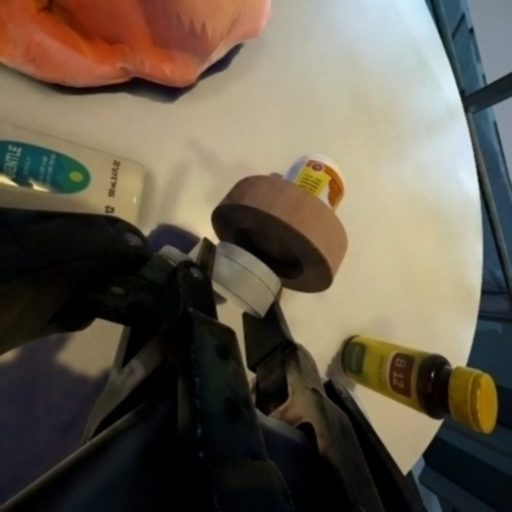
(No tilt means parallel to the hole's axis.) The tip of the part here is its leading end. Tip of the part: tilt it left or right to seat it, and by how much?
Left by 2°
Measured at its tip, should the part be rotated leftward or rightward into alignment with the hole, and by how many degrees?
Leftward, 2°
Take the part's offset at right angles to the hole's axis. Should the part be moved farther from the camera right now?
Yes
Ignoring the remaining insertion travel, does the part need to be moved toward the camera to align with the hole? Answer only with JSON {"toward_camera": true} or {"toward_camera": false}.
{"toward_camera": false}
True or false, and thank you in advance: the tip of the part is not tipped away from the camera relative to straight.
True
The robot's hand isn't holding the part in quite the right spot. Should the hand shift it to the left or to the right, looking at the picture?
It should shift it to the right.
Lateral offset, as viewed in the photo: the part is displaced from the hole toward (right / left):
Left
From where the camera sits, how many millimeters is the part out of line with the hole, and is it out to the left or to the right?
4.9 mm, to the left
